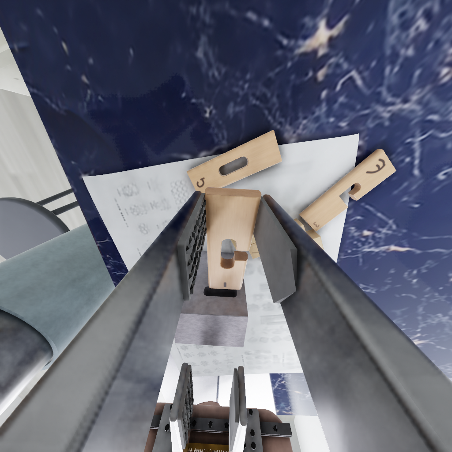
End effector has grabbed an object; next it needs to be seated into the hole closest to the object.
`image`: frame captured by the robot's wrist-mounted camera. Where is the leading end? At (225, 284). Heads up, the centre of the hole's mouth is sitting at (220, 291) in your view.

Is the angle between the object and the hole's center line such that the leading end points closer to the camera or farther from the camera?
Farther
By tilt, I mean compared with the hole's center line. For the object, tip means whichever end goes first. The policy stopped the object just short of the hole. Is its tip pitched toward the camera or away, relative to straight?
Its tip is pitched away from the camera.
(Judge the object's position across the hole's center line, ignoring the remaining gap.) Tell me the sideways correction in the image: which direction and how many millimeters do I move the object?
Left, 4 mm
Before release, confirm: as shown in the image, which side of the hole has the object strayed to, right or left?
Right
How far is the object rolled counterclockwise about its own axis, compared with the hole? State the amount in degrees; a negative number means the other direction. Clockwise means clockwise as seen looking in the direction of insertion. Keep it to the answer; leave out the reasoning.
0.7
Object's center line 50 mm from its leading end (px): (228, 245)
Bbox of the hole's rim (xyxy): [203, 286, 237, 297]
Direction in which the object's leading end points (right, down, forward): [-0.05, 0.77, 0.63]
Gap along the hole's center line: 11 mm
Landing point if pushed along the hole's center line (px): (224, 293)
